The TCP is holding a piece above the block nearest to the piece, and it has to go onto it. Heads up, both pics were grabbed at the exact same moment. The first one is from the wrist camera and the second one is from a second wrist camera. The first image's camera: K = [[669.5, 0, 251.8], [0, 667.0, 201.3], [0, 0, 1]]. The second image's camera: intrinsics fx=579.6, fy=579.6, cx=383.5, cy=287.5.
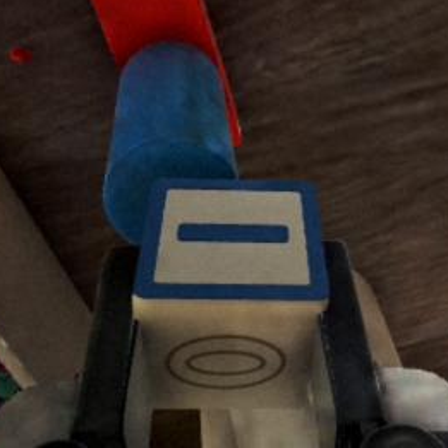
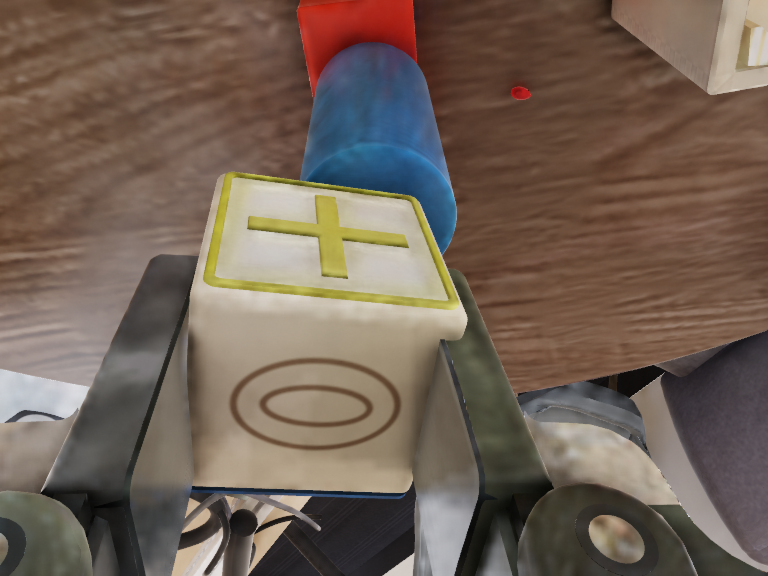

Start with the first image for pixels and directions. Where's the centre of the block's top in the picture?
(172, 201)
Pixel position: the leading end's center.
(229, 239)
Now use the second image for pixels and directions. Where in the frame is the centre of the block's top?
(376, 224)
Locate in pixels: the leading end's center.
(309, 270)
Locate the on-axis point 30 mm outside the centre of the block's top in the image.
(380, 340)
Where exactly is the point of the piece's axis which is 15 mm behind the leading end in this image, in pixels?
(309, 326)
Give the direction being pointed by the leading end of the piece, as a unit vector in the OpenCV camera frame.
[-0.11, -0.53, 0.84]
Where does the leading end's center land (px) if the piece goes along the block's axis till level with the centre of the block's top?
(315, 218)
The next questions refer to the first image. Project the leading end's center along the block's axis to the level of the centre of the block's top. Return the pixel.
(223, 197)
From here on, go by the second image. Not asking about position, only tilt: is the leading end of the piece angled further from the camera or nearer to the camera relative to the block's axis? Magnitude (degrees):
7 degrees further
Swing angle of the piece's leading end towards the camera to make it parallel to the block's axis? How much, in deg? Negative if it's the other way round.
7
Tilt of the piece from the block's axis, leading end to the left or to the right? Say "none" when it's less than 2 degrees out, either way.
left
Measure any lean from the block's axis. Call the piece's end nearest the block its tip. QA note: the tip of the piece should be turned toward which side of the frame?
Right
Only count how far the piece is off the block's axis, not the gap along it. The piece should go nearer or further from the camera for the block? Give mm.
Further, 0.6 mm.
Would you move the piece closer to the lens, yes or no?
No
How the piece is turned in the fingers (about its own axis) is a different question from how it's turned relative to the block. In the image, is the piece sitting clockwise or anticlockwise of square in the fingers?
clockwise
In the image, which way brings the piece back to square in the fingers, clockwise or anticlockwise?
anticlockwise
